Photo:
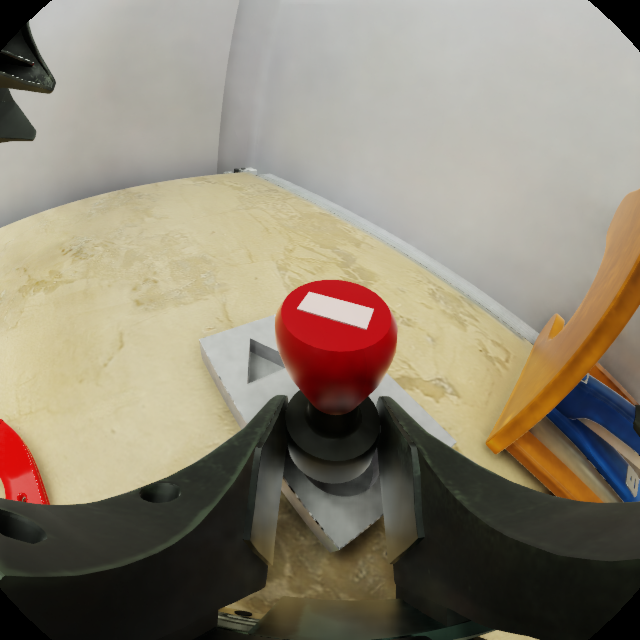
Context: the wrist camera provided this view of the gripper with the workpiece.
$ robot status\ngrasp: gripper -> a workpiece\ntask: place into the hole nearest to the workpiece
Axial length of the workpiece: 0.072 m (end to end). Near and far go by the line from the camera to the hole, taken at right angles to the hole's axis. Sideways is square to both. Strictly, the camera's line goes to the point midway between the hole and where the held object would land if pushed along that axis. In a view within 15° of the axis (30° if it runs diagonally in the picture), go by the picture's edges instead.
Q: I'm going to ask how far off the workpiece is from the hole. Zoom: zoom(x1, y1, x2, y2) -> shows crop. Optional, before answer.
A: zoom(200, 260, 550, 610)
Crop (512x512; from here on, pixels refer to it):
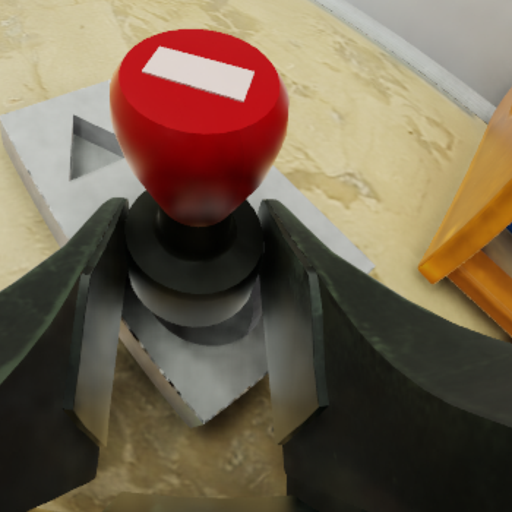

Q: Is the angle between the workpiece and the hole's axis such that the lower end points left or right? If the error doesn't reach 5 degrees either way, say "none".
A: Right

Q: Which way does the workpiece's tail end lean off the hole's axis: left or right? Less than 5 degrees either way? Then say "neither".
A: Left
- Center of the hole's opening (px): (204, 284)
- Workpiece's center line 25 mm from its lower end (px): (190, 224)
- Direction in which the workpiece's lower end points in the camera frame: [0.03, 0.78, 0.62]
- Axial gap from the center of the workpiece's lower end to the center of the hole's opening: 5 mm
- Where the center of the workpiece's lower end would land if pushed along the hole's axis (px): (187, 275)
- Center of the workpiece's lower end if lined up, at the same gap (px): (208, 278)
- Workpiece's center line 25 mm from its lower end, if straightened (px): (211, 227)
